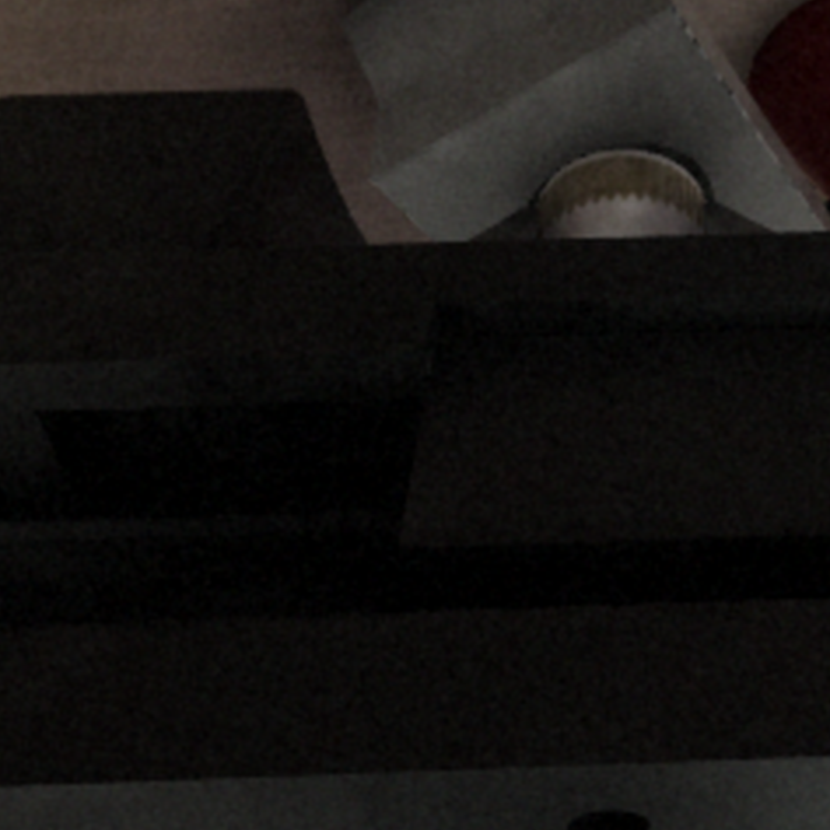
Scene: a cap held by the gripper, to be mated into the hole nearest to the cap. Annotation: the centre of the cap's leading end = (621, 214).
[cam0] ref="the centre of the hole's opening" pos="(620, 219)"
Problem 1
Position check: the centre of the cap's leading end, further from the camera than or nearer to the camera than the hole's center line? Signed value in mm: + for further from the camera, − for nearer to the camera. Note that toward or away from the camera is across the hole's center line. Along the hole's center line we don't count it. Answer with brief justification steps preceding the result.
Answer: Leading end at (621, 214), hole at (620, 219)
Gap along the axis ≈ 4.0 mm
Pushed straight in, it lands at (617, 196)
Its miss has a component of 22.4 px nearer to the camera
Scale that way ≈ 3.94 px/mm
Offset = 22.4 / 3.94 = 5.7 mm
=> -5.7

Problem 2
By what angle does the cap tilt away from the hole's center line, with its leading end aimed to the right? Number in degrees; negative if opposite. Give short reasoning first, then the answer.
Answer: Leading end at (621, 214)
10 mm back along its center line: (622, 262)
If it were straight, that would be at (631, 262)
The difference has a component of 8.0 px to the left
At about 6.02 px/mm, that's 8.0 / 6.02 = 1.3 mm
Its back end leans asin(1.3 / 10) = 7° that way, so its leading end points to the right
=> 7

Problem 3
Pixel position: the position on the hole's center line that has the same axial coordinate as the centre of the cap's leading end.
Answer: (624, 237)

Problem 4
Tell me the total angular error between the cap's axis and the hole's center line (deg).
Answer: 8
